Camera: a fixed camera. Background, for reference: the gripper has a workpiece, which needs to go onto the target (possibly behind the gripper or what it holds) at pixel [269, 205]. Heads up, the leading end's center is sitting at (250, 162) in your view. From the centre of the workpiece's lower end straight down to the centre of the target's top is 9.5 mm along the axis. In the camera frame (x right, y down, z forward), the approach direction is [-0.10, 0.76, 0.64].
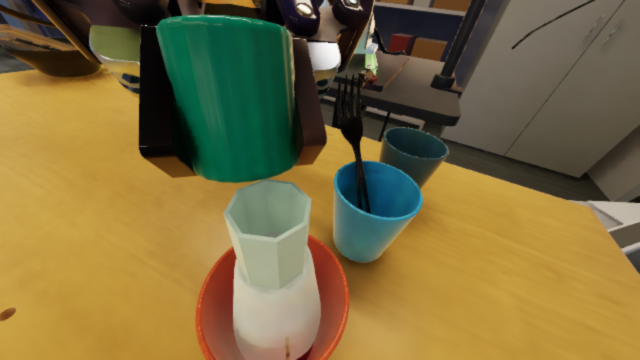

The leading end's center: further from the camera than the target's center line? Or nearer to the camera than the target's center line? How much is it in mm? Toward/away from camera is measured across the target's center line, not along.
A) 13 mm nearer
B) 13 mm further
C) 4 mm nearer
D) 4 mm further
B

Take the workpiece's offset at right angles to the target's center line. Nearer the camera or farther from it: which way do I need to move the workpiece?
Nearer the camera.

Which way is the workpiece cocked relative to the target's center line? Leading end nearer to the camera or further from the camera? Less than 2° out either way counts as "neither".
Nearer

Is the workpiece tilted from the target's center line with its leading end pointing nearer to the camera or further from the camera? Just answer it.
Nearer

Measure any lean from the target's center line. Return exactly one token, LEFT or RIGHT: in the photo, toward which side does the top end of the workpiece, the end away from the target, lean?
LEFT

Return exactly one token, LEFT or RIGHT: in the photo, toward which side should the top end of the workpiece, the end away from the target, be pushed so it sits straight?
RIGHT
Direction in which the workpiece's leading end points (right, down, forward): [0.00, 0.90, 0.44]
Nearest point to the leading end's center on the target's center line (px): (268, 184)
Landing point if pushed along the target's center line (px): (253, 183)
